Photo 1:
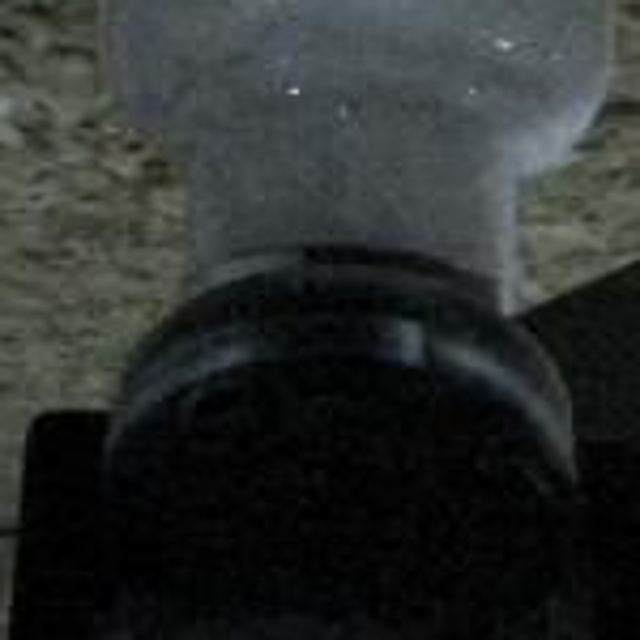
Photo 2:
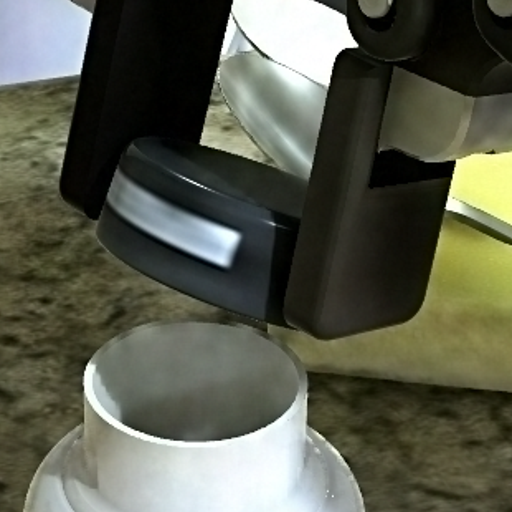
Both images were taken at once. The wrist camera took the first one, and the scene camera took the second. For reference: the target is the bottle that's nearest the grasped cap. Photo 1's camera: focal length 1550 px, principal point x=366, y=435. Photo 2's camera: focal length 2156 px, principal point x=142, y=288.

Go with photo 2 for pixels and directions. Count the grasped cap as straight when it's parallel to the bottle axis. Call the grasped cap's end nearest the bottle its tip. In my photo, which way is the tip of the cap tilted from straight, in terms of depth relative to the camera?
Toward the camera

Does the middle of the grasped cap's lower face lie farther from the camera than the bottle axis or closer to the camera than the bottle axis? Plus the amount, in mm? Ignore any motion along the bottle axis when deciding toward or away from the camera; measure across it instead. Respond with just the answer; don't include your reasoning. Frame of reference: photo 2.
Farther, 4.6 mm

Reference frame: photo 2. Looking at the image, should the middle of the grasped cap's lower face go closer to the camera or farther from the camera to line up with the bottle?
Closer

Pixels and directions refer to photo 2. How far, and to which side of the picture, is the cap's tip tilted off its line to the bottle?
18° to the left

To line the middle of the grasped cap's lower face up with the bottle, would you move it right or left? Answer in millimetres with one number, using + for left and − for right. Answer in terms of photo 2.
+4.7
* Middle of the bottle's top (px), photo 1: x=346, y=301
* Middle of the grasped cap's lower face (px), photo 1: x=342, y=426
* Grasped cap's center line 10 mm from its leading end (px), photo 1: x=338, y=516
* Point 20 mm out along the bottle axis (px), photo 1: x=338, y=509
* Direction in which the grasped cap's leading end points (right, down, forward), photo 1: [0.02, -0.77, 0.64]
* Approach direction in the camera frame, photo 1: [0.03, -0.97, 0.23]
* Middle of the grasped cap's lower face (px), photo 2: x=230, y=280
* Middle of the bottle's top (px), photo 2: x=195, y=379
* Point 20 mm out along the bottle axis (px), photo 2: x=196, y=258
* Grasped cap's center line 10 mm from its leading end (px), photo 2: x=254, y=213
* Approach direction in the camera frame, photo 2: [0.00, 0.84, 0.54]
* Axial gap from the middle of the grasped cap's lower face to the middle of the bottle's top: 13.7 mm
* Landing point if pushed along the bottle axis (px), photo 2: x=228, y=361
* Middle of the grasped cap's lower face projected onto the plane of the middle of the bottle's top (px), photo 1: x=347, y=279
